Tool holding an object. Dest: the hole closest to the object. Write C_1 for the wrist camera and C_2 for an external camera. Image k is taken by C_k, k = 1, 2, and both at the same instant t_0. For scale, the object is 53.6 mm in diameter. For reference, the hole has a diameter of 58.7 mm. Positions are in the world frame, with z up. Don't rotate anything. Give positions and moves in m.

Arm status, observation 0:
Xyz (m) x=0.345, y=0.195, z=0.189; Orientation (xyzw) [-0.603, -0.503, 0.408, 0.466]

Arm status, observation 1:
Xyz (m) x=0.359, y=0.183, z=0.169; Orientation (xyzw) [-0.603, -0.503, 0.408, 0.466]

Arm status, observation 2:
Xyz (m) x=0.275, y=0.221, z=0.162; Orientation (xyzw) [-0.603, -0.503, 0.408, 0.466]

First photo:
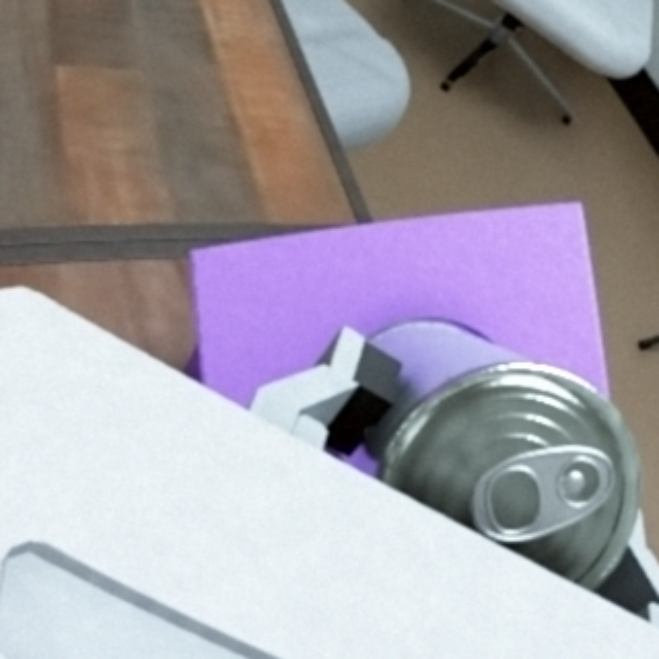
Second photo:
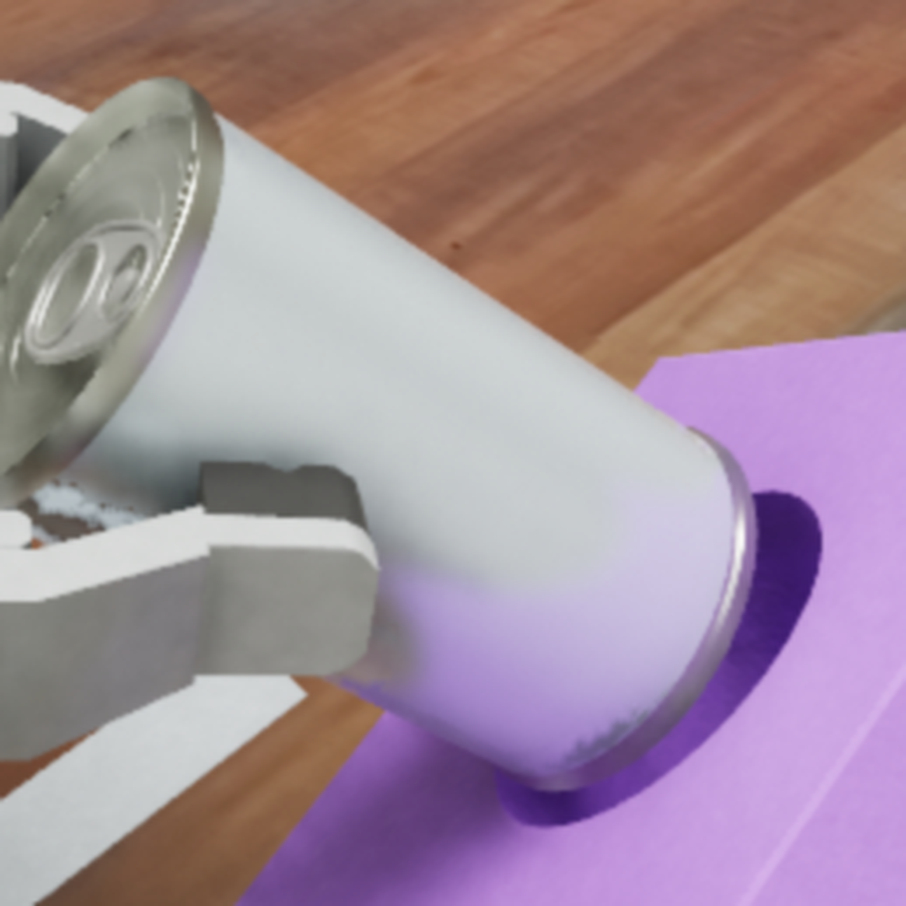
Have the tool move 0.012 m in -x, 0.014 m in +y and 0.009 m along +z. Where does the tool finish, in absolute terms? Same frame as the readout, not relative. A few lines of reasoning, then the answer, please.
Now at x=0.275, y=0.221, z=0.162
Move by x=-0.012, y=0.014, z=0.009
x: 0.275 - 0.012 = 0.263
y: 0.221 + 0.014 = 0.235
z: 0.162 + 0.009 = 0.171
Answer: x=0.263, y=0.235, z=0.171
